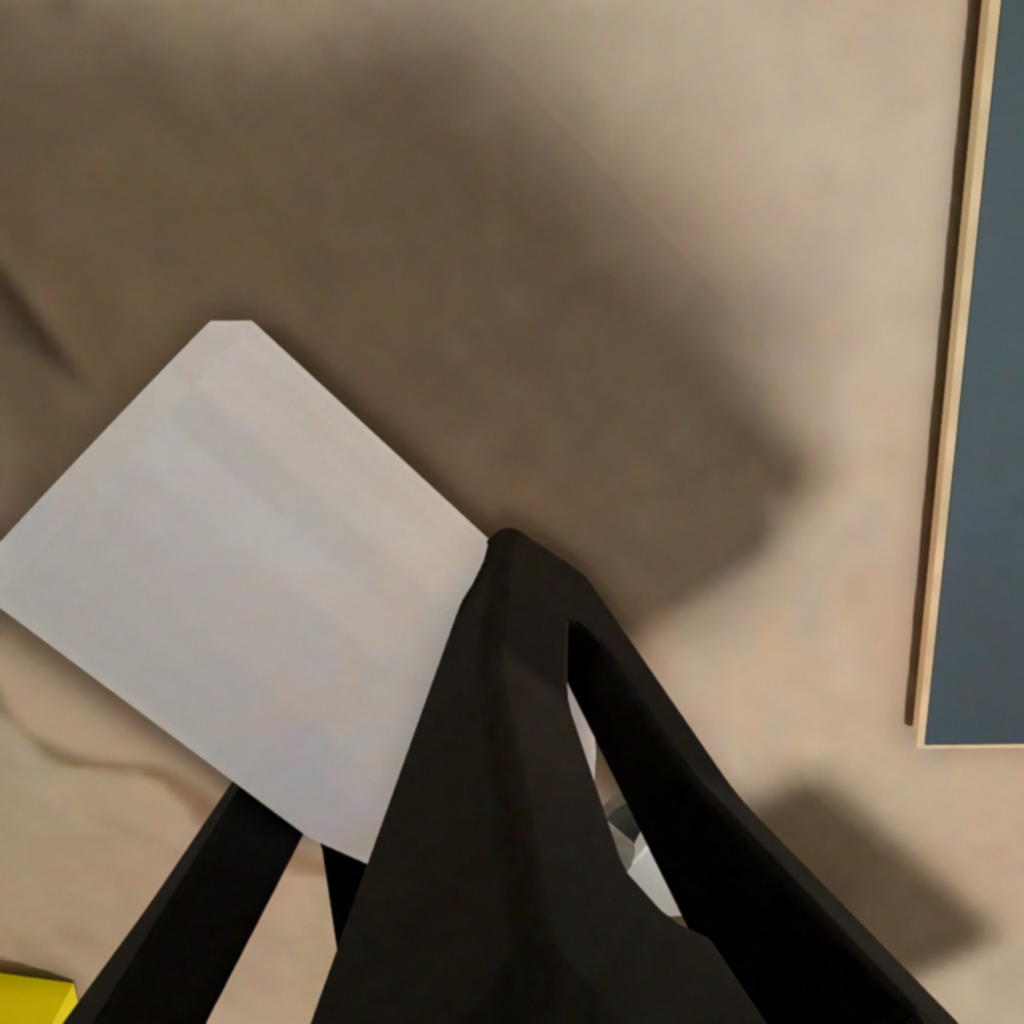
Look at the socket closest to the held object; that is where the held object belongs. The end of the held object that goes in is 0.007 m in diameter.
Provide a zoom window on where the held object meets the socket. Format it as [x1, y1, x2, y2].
[500, 750, 730, 980]
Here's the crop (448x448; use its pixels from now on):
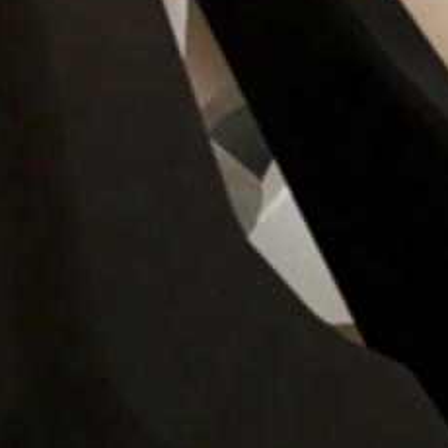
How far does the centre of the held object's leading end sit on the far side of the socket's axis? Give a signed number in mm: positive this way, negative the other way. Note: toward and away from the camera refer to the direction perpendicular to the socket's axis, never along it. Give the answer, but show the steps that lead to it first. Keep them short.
Leading end at [222, 219], socket at [234, 154]
Gap along the axis ≈ 0.5 mm
Pushed straight in, it lands at [227, 224]
Its miss has a component of 37.7 px towards the camera
Scale that way ≈ 8.36 px/mm
Offset = 37.7 / 8.36 = 4.5 mm
So: -4.5
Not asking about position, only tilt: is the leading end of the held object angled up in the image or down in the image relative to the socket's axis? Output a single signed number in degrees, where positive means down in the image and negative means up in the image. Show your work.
Leading end at [222, 219]
10 mm back along its center line: [121, 135]
If it were straight, that would be at [121, 134]
The difference has a component of 0.9 px down in the image
At about 15.58 px/mm, that's 0.9 / 15.58 = 0.1 mm
Its rear end leans asin(0.1 / 10) = 1° that way, so its leading end points up in the image
So: -1
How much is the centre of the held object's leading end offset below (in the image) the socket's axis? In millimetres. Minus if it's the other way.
+3.8
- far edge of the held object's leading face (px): [200, 199]
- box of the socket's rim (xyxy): [188, 102, 280, 208]
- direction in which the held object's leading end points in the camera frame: [0.69, 0.65, 0.30]
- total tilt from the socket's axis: 0 degrees
